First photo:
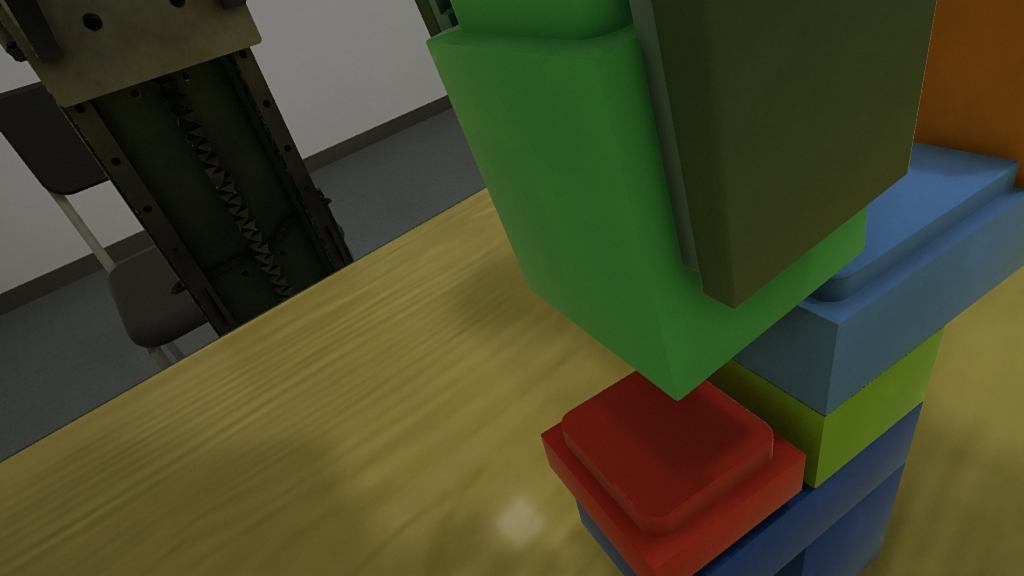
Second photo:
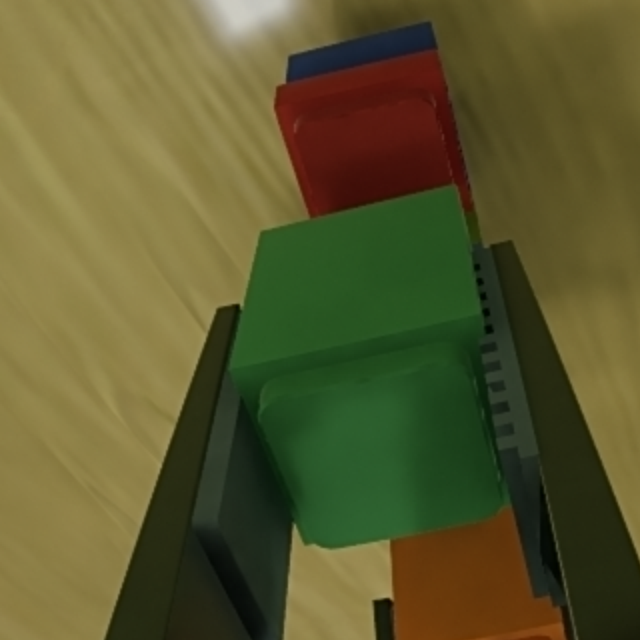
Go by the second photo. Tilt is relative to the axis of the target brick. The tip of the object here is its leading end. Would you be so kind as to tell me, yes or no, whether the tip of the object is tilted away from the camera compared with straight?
Yes

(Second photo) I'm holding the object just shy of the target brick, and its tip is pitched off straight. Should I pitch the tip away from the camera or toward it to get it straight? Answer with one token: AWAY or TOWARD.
TOWARD

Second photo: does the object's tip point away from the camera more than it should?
yes

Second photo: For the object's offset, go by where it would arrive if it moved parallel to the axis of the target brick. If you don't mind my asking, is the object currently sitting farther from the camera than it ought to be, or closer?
farther

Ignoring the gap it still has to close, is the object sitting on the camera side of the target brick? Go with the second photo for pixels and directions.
No
